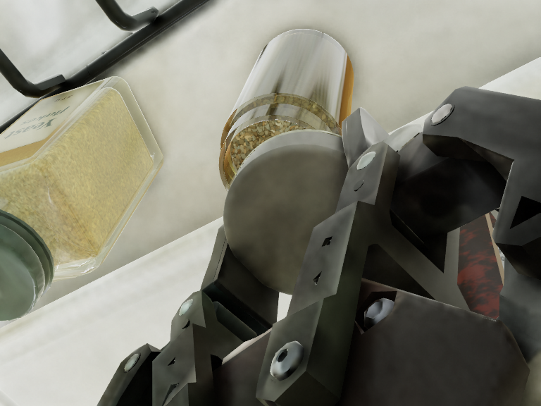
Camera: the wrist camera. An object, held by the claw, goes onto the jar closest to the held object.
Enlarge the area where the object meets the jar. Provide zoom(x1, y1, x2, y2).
zoom(160, 70, 480, 390)
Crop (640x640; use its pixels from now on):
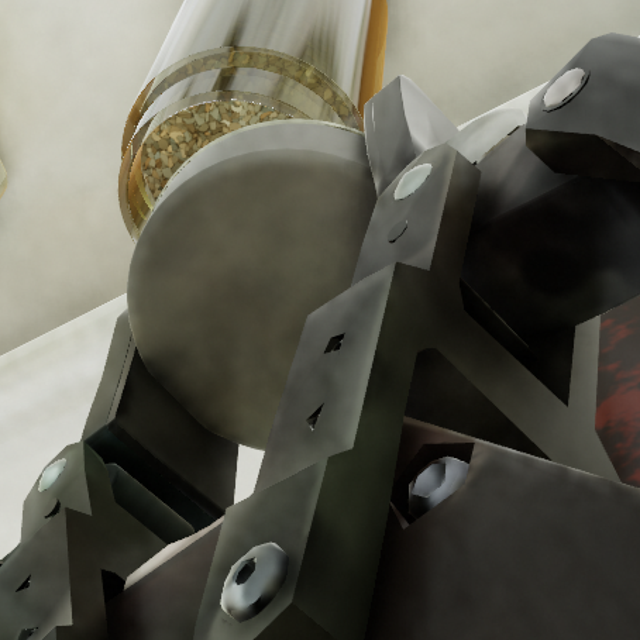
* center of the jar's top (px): [235, 203]
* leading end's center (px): [300, 272]
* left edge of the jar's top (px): [117, 176]
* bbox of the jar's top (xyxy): [118, 91, 357, 304]
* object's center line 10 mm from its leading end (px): [293, 301]
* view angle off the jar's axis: 30°
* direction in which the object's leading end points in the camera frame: [0.15, -0.39, 0.91]
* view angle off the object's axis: 24°
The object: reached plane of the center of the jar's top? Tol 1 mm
no
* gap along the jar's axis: 0.025 m
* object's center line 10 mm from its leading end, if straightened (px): [293, 311]
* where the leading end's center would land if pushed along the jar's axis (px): [314, 187]
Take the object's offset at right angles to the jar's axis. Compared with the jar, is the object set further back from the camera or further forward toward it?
Further forward
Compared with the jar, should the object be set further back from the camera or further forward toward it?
Further back
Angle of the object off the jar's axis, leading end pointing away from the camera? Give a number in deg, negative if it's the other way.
9
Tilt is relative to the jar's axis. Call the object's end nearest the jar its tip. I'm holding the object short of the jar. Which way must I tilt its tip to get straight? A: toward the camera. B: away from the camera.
A
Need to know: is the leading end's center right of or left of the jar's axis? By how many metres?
right, 0.012 m
